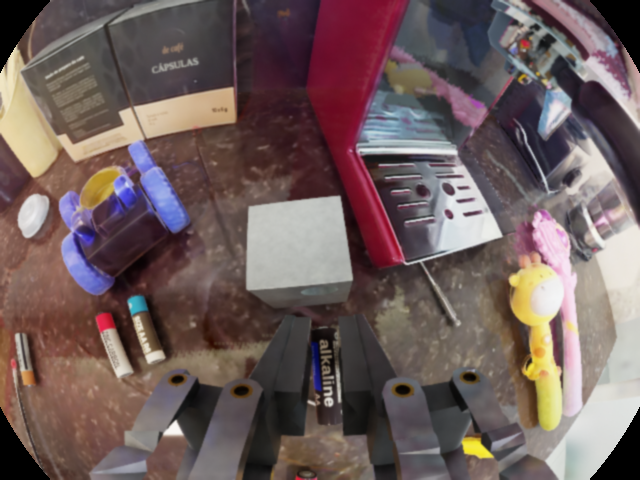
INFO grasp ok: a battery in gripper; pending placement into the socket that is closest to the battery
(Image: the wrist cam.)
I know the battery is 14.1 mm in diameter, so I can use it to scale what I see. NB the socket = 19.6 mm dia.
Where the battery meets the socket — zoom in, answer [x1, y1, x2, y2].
[240, 280, 440, 480]
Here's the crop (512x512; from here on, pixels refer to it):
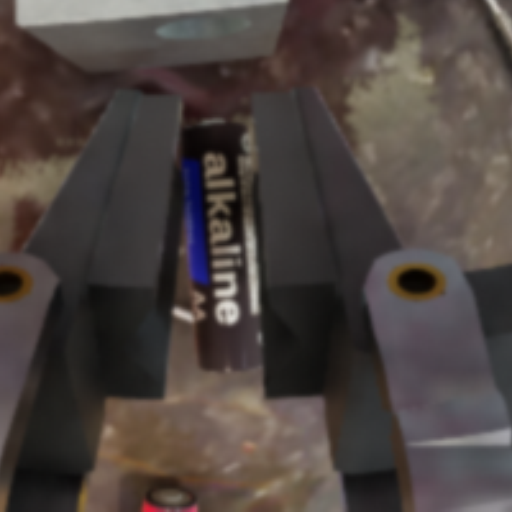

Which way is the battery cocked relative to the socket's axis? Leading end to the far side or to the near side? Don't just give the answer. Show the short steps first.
If it were straight, the battery would be seen about 86° from end-on
It's seen about 81° from end-on
Its rear end leans 86 - 81 = 5° to the near side, so its leading end points to the far side
So: Far side
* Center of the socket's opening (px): (203, 28)
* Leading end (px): (213, 121)
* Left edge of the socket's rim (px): (156, 32)
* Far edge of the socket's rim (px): (204, 38)
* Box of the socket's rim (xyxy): [156, 16, 250, 39]
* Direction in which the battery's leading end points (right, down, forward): [-0.08, -0.87, 0.49]
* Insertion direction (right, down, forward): [-0.09, -0.91, 0.42]
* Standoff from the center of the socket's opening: 19.6 mm
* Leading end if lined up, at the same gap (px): (212, 121)
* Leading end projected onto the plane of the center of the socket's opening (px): (204, 28)
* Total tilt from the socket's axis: 5°
